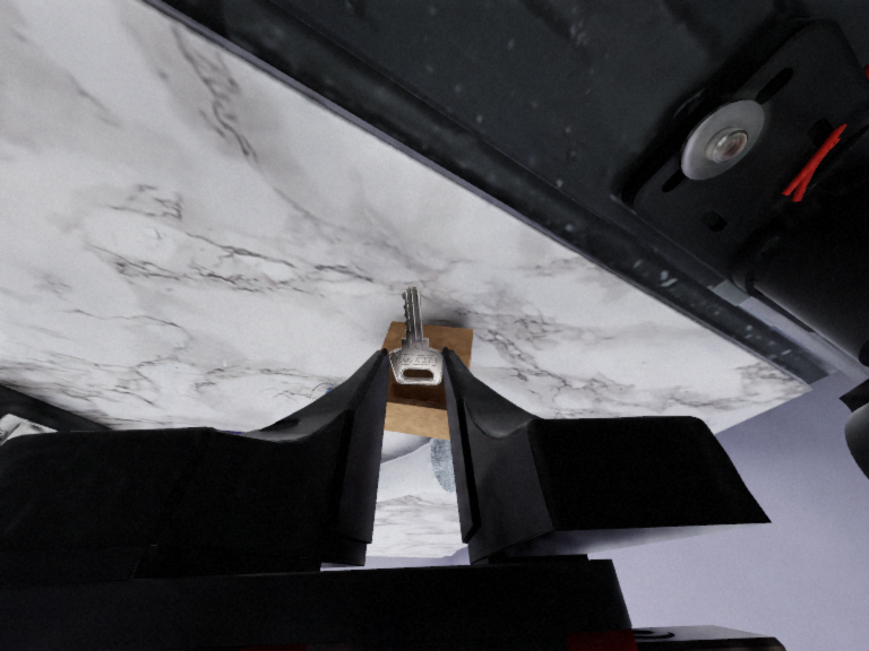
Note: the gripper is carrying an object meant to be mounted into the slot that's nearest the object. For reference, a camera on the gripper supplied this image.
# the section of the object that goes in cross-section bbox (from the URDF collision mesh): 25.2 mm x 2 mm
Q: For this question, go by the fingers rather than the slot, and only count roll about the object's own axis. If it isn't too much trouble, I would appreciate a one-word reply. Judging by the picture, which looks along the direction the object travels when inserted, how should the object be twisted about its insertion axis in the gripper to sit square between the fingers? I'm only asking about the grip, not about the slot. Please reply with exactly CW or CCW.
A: CCW
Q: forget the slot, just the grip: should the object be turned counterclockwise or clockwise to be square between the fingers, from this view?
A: counterclockwise
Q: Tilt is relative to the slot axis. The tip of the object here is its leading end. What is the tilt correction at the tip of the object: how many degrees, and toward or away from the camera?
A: 12° away from the camera
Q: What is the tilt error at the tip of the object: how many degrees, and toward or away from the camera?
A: 12° toward the camera
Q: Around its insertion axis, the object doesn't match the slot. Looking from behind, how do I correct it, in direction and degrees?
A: Clockwise by 5°
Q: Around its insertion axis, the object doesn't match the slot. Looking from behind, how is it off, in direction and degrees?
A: Counter-clockwise by 5°
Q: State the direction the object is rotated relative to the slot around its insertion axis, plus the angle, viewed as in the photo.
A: counterclockwise, 5°
